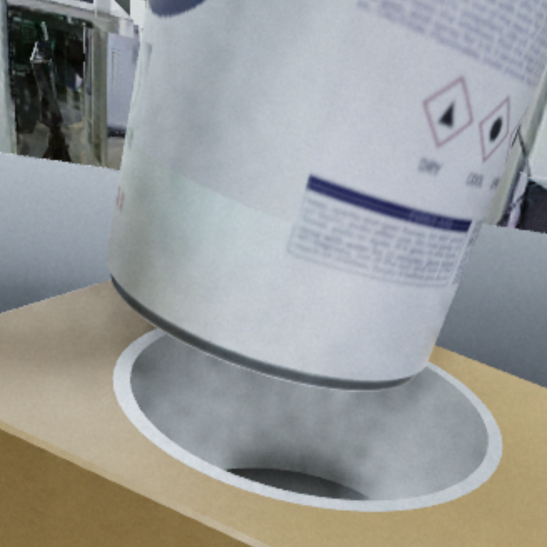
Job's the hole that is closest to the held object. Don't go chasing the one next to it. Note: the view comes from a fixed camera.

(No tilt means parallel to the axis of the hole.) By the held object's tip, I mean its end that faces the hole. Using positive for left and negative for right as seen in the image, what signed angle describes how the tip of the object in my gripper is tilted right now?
6.4°
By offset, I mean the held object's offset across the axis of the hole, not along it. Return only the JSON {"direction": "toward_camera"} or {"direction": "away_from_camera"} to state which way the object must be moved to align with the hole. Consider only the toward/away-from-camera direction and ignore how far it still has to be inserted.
{"direction": "toward_camera"}
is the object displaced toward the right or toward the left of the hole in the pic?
toward the left
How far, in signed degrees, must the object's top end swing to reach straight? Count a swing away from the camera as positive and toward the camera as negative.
-3.4°
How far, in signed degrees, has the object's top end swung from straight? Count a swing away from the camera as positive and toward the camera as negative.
+3.4°
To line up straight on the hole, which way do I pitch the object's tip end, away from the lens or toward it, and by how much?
Away from the lens, 3.4°
